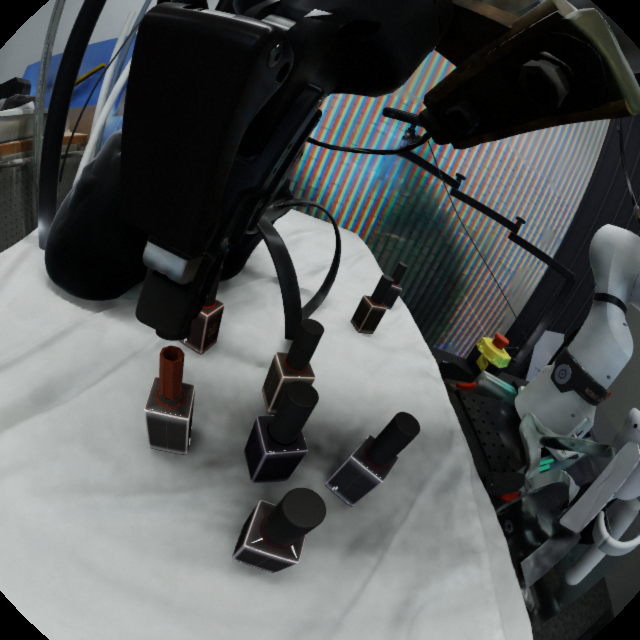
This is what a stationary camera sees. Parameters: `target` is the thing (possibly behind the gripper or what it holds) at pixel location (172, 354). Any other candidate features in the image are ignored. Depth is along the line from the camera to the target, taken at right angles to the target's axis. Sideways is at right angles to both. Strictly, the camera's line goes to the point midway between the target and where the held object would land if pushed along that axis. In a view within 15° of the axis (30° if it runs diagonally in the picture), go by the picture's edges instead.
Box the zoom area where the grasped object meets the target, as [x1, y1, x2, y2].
[130, 290, 230, 390]
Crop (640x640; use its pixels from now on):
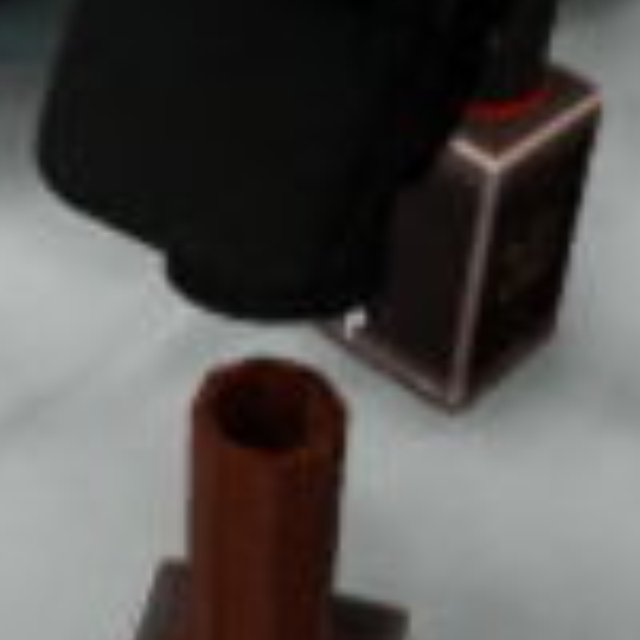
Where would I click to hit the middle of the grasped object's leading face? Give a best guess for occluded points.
(279, 269)
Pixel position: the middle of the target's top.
(269, 410)
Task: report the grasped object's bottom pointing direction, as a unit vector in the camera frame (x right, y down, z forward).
[-0.22, 0.91, 0.35]
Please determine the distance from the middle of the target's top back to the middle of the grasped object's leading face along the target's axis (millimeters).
16.1 mm
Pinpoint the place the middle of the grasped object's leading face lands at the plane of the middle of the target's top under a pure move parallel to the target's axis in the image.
(267, 433)
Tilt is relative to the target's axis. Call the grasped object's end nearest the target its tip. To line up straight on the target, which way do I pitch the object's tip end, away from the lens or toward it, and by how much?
Away from the lens, 12°
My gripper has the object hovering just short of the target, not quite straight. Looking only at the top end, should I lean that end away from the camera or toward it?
Toward the camera.
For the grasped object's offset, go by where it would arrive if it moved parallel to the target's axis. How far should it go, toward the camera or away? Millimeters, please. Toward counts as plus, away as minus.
-2.6 mm
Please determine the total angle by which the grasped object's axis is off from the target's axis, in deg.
13 degrees
